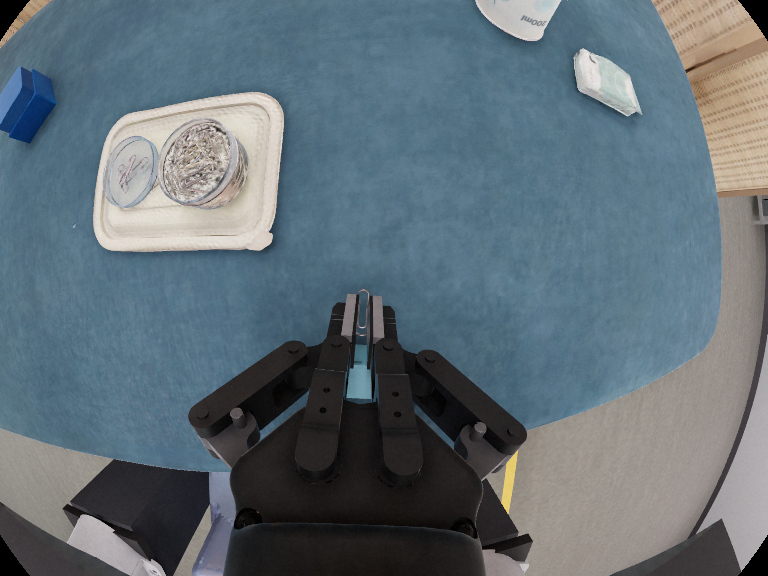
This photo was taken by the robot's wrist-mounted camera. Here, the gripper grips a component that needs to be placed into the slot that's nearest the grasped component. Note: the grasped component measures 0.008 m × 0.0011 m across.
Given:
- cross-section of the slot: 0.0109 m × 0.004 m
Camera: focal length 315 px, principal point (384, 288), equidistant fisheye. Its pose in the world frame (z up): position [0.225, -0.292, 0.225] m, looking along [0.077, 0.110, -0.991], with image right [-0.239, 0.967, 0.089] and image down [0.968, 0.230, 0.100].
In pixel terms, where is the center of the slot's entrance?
(359, 362)

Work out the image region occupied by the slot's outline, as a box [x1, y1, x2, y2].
[350, 360, 368, 363]

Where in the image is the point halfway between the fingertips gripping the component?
(363, 315)

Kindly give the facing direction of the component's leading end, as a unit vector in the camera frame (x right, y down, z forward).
[-0.08, 0.98, 0.20]

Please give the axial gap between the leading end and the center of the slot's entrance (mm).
18.0 mm

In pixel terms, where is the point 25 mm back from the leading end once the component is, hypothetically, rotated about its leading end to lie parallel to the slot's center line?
(364, 294)

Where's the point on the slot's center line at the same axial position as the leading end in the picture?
(361, 334)

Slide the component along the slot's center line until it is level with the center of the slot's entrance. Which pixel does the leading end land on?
(359, 364)

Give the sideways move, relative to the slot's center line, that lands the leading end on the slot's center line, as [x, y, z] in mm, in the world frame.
[0.0, 0.2, -4.5]

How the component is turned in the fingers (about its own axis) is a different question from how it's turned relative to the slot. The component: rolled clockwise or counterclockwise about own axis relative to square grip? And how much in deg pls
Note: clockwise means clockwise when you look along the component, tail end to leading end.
Hard to tell from this view: probably between 25° clockwise and 9° counterclockwise. I'd look again from closer, or from another side.

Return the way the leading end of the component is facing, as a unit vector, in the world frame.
[0.98, 0.17, -0.11]

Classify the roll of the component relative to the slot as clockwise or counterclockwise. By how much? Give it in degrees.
Hard to tell from this view: somewhere between 4° clockwise and 31° counterclockwise. A closer look or another angle would help.

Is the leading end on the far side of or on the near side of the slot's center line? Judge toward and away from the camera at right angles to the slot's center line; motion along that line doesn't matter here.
Near side

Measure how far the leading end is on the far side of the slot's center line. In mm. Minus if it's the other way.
-4.5

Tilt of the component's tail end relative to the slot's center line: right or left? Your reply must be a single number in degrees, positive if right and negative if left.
0
